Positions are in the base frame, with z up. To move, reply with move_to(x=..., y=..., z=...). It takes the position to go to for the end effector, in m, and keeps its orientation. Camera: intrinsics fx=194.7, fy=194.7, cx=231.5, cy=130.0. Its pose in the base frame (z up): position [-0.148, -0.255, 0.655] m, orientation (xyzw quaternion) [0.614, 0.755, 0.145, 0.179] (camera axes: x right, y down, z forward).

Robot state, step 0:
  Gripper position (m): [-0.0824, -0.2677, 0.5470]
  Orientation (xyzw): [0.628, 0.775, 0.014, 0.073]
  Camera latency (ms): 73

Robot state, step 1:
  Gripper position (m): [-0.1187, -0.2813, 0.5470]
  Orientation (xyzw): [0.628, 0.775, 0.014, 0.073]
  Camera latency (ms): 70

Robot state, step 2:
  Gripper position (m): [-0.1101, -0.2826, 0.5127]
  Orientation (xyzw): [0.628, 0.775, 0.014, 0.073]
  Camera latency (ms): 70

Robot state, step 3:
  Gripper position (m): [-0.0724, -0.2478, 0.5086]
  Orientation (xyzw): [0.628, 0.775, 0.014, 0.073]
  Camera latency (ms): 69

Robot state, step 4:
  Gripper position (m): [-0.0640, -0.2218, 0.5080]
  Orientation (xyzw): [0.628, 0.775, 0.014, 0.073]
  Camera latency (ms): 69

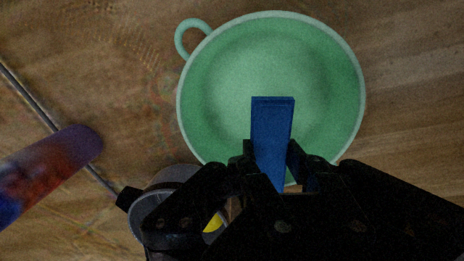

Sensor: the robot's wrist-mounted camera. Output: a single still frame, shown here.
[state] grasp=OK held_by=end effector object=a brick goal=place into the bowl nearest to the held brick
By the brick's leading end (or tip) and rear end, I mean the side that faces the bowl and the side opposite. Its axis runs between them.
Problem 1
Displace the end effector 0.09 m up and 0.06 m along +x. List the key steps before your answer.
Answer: Now at [-0.0640, -0.2218, 0.5080]
Move by [0.0600, 0.0000, 0.0900]
x: -0.0640 + 0.0600 = -0.0040
y: -0.2218 + 0.0000 = -0.2218
z: 0.5080 + 0.0900 = 0.5980
Answer: move_to(x=-0.0040, y=-0.2218, z=0.5980)
